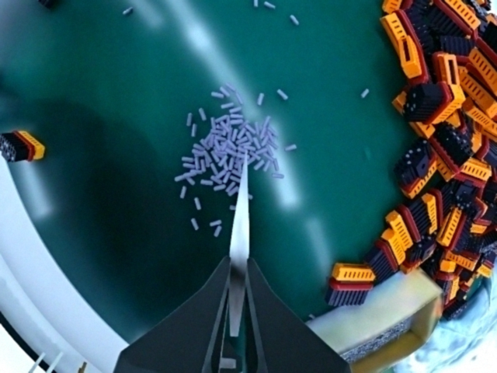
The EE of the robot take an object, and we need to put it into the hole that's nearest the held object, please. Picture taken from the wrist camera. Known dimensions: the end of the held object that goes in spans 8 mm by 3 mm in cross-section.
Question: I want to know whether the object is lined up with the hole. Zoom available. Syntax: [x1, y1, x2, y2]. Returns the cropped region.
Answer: [200, 273, 300, 373]
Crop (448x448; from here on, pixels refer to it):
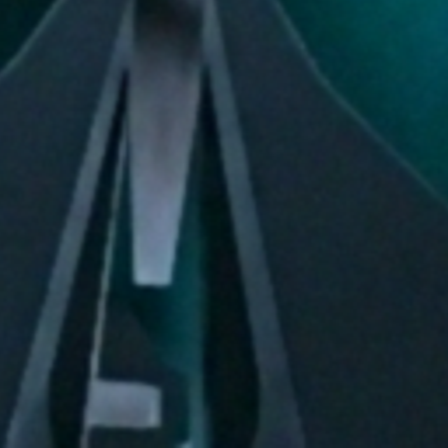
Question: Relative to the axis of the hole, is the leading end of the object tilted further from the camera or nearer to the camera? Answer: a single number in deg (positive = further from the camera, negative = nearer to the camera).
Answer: +5
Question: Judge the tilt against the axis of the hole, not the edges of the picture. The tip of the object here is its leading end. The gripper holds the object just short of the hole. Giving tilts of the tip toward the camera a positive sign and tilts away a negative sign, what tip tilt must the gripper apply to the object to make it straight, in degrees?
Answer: +5°
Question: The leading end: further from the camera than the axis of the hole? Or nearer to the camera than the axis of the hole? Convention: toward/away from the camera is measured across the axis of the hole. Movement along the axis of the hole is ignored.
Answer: Further
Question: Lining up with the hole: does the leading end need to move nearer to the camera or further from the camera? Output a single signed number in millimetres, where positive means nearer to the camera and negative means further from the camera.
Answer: +5
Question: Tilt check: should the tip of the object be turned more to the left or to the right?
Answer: left
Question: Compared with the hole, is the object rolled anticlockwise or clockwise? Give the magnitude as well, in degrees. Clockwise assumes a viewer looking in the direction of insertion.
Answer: 0°
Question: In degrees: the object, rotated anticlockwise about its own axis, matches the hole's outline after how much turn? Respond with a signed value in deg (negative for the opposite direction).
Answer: 0
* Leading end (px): (152, 281)
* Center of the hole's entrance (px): (114, 403)
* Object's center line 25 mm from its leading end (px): (158, 184)
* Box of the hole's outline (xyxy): [71, 380, 154, 426]
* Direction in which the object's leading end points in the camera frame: [-0.07, 0.95, 0.30]
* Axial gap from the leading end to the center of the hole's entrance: 32 mm
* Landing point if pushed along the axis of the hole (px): (135, 385)
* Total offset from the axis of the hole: 6 mm
